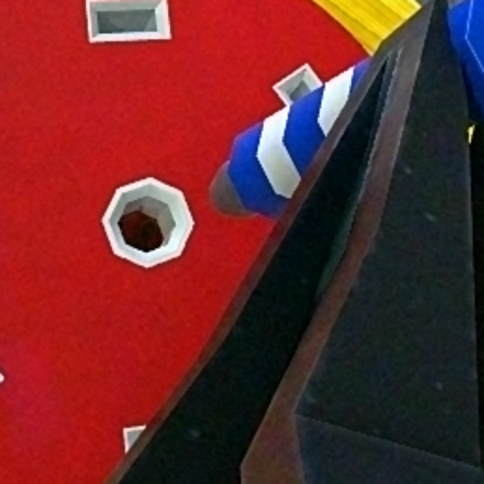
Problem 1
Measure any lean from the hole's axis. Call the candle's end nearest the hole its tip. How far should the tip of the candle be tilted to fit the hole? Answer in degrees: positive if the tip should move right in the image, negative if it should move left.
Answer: +16°
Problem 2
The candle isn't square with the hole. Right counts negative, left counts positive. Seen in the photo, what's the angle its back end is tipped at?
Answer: -16°
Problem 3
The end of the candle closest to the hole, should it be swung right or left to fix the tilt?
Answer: It should be swung right.
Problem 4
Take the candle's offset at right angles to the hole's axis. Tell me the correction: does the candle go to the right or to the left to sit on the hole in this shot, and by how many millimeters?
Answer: To the left, 2.0 millimeters
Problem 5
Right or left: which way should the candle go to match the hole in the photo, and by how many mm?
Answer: Left, 2.0 mm
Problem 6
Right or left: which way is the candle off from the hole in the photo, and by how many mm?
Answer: Right, 2.0 mm
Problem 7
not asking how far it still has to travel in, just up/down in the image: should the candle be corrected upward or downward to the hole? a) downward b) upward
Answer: b
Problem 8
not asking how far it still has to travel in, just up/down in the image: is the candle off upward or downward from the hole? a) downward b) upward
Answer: a
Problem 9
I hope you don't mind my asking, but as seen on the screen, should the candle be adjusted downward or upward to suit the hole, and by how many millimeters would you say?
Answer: Upward, 8.1 mm
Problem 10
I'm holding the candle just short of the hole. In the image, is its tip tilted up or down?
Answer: Down
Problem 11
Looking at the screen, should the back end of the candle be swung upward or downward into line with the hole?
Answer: downward
